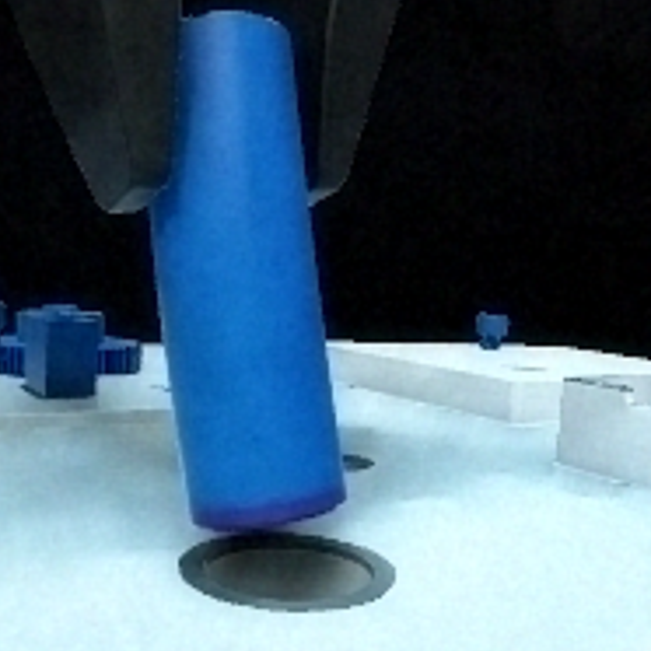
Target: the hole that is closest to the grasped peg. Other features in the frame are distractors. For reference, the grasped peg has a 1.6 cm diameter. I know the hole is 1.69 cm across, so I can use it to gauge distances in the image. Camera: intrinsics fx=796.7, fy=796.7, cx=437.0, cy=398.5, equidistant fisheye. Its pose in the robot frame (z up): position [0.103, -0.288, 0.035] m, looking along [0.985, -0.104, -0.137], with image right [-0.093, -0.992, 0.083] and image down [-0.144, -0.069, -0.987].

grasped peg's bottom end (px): [269, 513]
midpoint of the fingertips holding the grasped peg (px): [218, 196]
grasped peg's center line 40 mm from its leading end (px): [220, 122]
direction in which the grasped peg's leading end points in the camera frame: [0.13, 0.99, 0.05]
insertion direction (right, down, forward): [-0.08, 0.99, 0.14]
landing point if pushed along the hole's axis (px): [268, 560]
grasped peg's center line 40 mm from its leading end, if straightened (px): [297, 107]
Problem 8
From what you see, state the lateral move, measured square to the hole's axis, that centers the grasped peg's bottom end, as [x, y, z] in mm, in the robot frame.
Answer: [-1.7, -2.2, 0.0]
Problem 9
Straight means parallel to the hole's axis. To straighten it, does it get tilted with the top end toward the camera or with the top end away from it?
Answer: Top toward
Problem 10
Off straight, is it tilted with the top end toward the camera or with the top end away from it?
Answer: Top away
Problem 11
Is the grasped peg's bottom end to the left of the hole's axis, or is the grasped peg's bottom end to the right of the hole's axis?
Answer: left
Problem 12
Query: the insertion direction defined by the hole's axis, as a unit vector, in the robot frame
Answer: [0.00, 0.00, -1.00]
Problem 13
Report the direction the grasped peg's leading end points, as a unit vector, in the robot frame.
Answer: [-0.10, -0.21, -0.97]
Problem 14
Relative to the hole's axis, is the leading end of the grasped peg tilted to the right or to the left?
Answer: right
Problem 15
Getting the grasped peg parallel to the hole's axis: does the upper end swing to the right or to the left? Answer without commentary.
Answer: right
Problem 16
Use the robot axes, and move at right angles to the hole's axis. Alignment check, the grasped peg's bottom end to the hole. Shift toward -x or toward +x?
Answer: -x
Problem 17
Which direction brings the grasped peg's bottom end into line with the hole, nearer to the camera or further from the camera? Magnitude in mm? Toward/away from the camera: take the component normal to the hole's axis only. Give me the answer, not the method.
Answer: nearer, 1.9 mm
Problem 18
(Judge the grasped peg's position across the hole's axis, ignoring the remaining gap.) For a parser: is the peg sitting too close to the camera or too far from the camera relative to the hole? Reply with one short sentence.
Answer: It is too far from the camera.
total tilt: 13°
